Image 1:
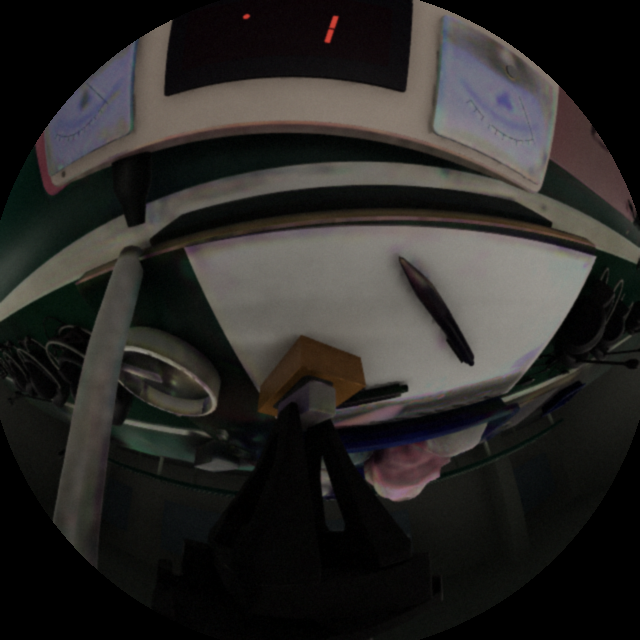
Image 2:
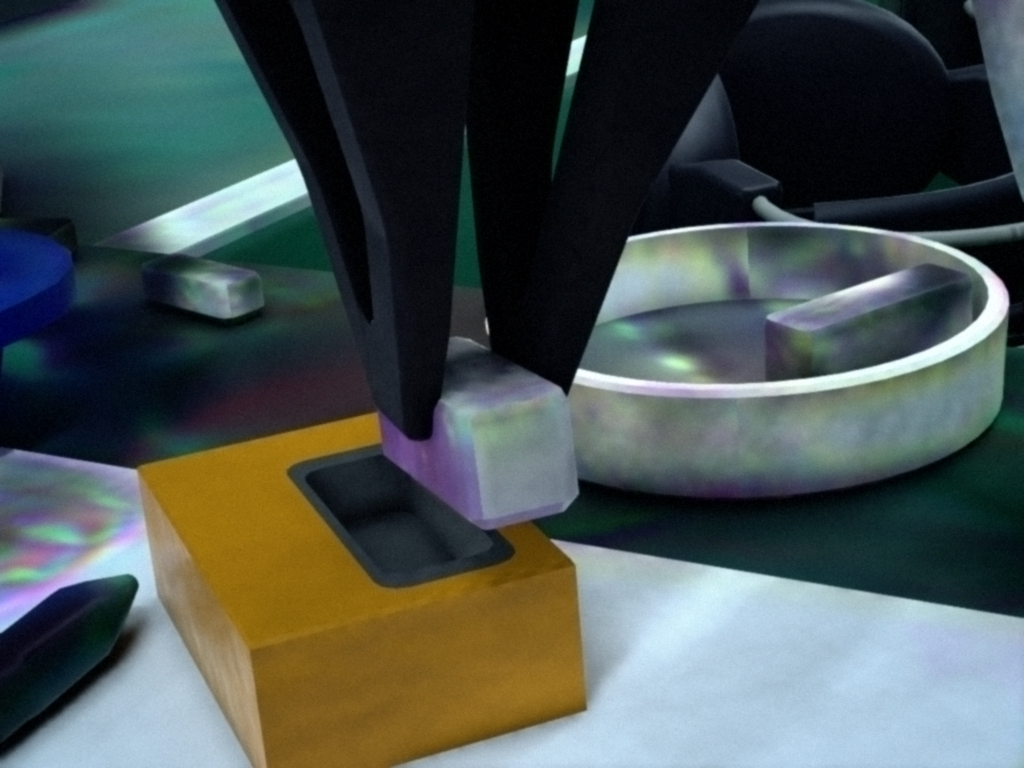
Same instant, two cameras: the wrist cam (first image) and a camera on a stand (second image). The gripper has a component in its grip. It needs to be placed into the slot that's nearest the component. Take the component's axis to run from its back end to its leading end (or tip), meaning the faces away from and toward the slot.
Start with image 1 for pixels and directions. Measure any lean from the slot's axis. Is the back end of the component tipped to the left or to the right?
left

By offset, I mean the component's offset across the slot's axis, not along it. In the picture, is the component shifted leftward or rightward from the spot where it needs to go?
It's shifted rightward.

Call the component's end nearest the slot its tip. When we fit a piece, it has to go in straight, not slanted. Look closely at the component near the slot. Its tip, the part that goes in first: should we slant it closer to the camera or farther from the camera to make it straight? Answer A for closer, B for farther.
B

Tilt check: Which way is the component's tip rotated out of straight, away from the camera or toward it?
The tip is rotated 5° toward the camera.

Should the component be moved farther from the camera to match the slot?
Yes

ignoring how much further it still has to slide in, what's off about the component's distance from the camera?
it's too close
